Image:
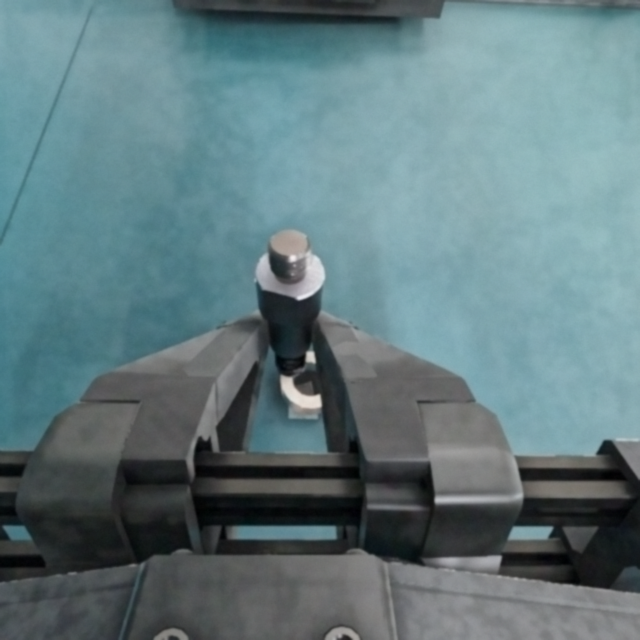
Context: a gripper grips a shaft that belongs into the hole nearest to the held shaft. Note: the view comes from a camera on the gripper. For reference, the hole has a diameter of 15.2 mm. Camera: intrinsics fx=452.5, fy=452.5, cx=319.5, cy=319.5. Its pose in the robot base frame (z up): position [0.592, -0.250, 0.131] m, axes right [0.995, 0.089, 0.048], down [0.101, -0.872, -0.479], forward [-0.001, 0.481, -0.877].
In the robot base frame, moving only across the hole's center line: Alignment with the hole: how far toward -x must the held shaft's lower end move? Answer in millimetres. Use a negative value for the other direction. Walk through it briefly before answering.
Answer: Move to the right ≈ 8.0 mm, along [1.00, 0.08, 0.00]
Move away from the viewer ≈ 1.4 mm, along [-0.08, 1.00, 0.00]
x: 8.0 × 1.0 + 1.4 × -0.08 = 7.9 mm
=> -7.9

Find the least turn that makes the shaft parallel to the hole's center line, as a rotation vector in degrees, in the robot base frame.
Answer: [6, 1, 0]

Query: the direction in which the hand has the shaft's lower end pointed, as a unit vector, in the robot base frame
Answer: [0.01, -0.11, -0.99]

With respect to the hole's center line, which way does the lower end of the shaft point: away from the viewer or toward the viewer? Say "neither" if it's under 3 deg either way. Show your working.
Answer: If it were straight, the shaft would be seen about 23° from end-on
It's seen about 29° from end-on
Its top leans 29 - 23 = 6° away from the viewer, so its lower end points toward the viewer
=> Toward

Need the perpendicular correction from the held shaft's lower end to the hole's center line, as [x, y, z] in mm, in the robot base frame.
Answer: [7.8, 2.1, 0.0]

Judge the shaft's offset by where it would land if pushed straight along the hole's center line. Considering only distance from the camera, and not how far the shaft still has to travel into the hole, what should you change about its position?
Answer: Move it farther from the camera

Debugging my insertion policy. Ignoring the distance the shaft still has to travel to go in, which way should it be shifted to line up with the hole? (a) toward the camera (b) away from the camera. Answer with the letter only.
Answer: b

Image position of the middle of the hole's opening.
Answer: (310, 378)

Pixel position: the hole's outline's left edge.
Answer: (292, 378)

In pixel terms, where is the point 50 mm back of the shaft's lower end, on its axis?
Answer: (290, 283)

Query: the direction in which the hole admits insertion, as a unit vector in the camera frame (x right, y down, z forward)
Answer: [-0.05, 0.48, 0.88]

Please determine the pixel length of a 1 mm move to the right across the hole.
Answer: 2.4

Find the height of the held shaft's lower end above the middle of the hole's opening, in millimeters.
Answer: 16.6 mm

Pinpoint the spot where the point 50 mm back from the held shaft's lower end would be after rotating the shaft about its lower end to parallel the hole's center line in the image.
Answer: (289, 298)

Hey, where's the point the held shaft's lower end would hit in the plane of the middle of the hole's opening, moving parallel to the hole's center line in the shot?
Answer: (291, 381)

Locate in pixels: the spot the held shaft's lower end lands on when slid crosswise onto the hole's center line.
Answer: (311, 363)

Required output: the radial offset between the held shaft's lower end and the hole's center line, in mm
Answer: 8.1 mm
